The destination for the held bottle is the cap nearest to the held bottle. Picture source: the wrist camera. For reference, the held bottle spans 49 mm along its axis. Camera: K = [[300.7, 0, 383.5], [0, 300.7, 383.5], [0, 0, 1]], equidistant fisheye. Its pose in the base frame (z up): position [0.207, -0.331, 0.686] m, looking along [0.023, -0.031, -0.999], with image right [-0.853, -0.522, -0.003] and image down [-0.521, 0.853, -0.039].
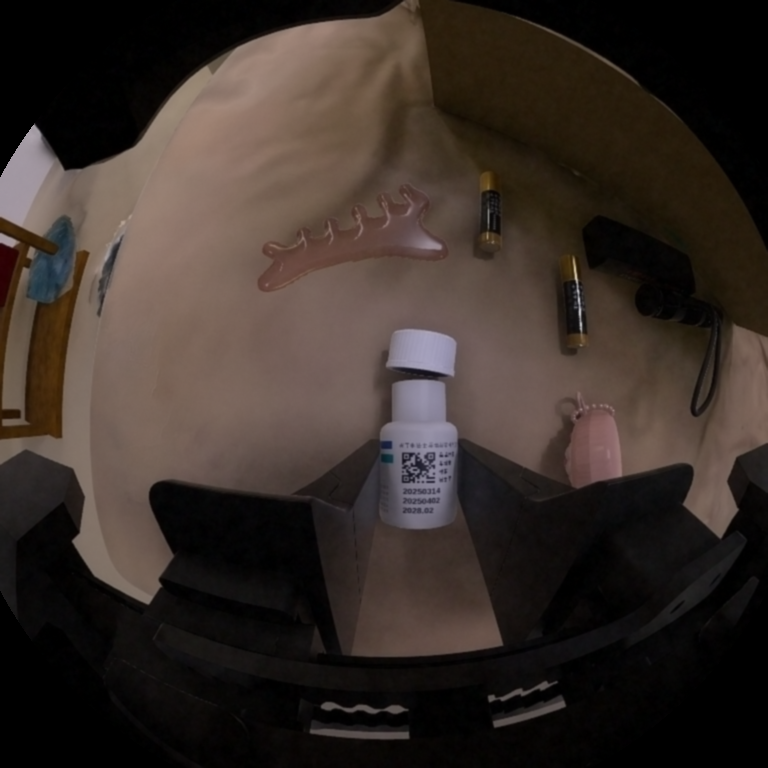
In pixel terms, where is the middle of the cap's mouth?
[419, 372]

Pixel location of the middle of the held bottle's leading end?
[418, 385]

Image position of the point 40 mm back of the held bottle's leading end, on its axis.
[418, 497]

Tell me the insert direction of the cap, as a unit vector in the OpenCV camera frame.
[0.15, -0.99, 0.04]

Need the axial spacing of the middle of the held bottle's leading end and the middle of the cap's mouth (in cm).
0.46 cm

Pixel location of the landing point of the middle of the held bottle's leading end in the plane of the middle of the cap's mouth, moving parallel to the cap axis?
[420, 372]

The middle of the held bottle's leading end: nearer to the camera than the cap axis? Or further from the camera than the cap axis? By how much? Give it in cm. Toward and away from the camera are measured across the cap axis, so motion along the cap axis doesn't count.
Can't tell exactly from this view: somewhere between 1.30 cm nearer and 0.30 cm further. A closer look or another angle would help.

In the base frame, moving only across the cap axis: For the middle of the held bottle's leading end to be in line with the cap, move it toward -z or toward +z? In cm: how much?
Hard to tell from this view: probably between 0.80 cm -z and 0.40 cm +z. I'd look again from closer, or from another side.

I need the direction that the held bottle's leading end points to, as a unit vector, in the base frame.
[0.51, -0.85, -0.15]

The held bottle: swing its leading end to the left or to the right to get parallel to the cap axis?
right

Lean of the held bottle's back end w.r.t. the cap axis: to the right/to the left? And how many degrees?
right, 9°

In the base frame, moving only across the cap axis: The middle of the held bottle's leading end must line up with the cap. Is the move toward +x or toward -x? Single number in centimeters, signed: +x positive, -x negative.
0.02

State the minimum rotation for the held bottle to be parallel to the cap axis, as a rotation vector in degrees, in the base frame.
[-8, -3, -8]

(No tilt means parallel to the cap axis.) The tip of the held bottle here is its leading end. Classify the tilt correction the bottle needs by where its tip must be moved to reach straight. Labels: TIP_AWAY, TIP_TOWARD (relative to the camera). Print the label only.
TIP_TOWARD

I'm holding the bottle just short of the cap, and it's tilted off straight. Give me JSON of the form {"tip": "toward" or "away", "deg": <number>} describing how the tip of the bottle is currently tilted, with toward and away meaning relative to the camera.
{"tip": "away", "deg": 8}

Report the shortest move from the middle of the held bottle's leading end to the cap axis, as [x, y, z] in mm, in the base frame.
[0.2, 0.1, -0.4]
